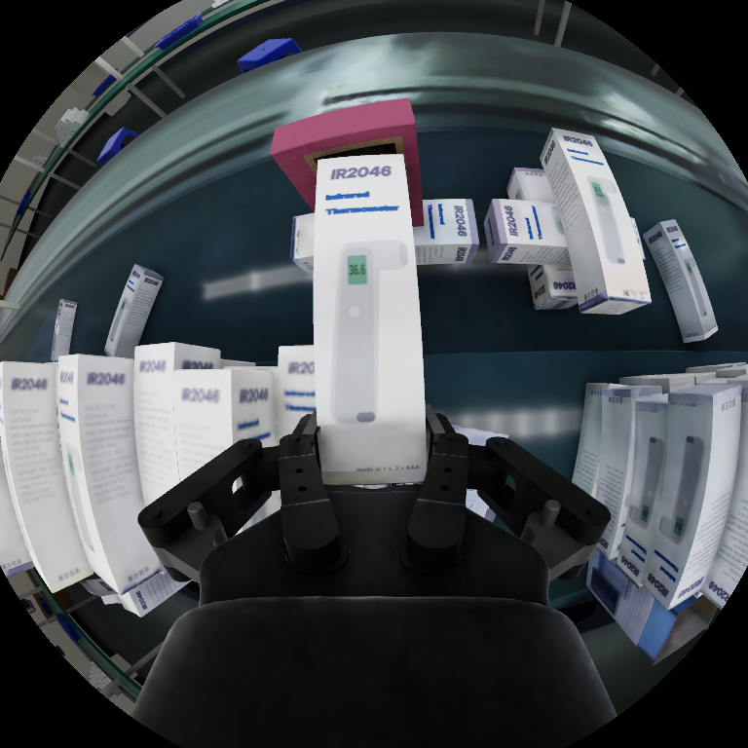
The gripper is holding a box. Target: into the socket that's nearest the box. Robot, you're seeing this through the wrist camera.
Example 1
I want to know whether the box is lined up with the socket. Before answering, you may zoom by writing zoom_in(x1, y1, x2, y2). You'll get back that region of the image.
zoom_in(160, 100, 540, 480)
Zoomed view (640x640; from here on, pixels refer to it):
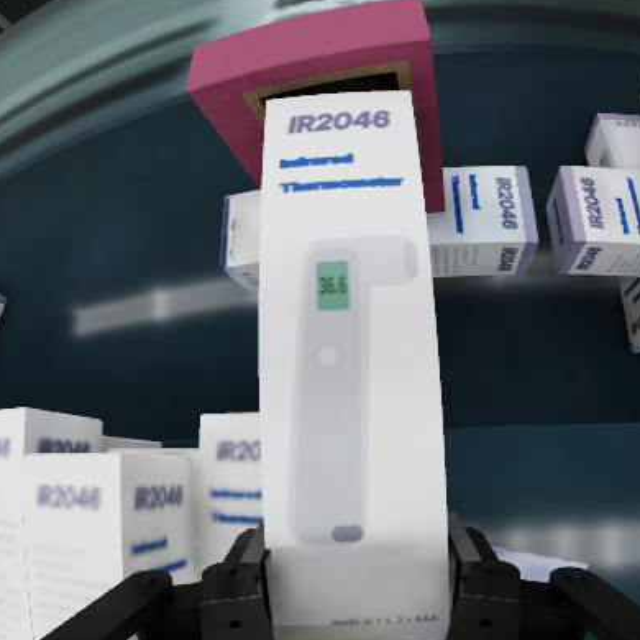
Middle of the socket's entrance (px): (340, 124)
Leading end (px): (342, 133)
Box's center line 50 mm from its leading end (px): (346, 247)
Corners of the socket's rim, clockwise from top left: (258, 98), (395, 71), (410, 151), (298, 168)
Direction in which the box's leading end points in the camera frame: [-0.04, -1.00, 0.03]
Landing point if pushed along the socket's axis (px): (341, 120)
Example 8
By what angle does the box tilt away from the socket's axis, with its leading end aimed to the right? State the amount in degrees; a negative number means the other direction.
0.9
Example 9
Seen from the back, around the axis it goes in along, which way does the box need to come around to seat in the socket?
Counterclockwise
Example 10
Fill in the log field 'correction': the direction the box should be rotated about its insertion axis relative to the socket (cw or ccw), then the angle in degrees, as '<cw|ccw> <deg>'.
ccw 9.3
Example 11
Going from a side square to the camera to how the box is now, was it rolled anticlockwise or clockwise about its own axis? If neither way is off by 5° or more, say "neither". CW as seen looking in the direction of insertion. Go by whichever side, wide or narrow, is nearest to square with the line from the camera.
neither
